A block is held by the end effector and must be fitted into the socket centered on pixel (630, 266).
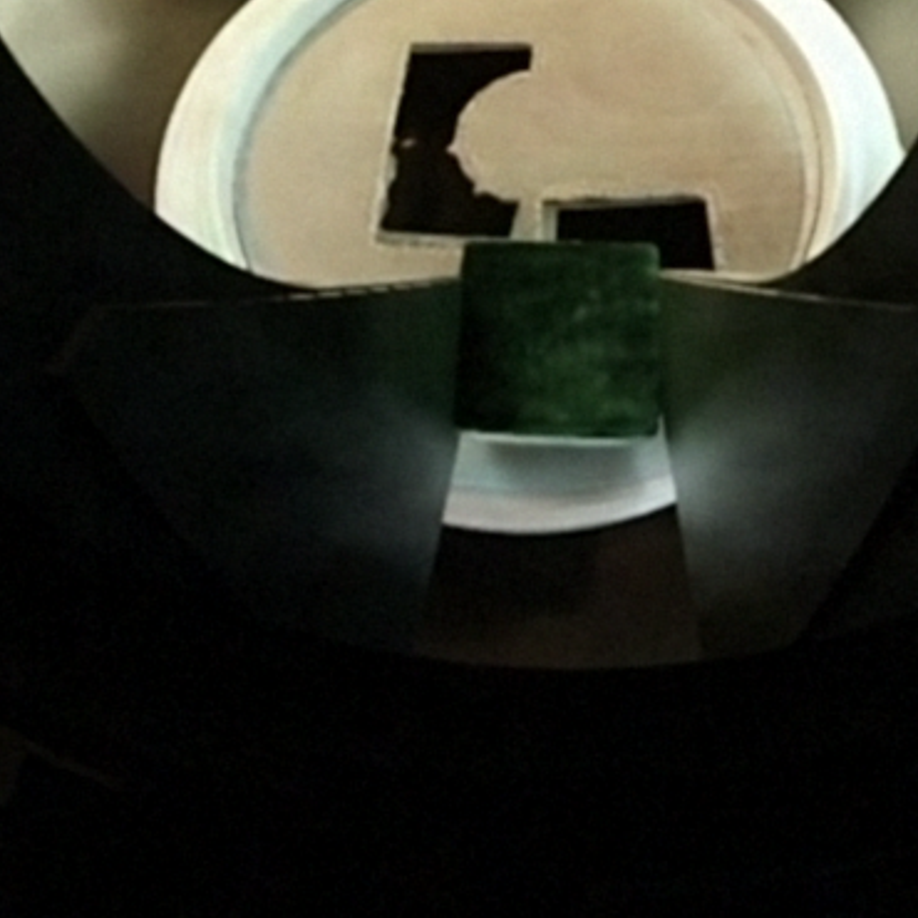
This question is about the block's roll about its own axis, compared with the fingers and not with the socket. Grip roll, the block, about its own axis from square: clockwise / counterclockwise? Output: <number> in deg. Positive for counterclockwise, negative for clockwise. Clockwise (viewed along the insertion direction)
-2

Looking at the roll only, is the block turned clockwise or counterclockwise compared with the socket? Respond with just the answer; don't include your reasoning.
clockwise

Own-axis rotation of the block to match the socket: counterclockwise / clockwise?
counterclockwise

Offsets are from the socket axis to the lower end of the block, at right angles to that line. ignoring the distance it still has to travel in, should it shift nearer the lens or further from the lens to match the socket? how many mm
further from the lens, 26.2 mm

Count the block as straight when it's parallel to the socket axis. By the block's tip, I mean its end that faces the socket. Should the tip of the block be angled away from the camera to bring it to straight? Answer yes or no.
no

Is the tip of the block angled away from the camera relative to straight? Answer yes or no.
yes
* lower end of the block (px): [563, 365]
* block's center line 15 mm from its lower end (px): [560, 352]
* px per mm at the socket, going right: 4.8
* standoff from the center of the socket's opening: 9.3 mm
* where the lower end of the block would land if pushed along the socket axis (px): [564, 381]
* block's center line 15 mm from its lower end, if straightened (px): [562, 335]
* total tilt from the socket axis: 11 degrees
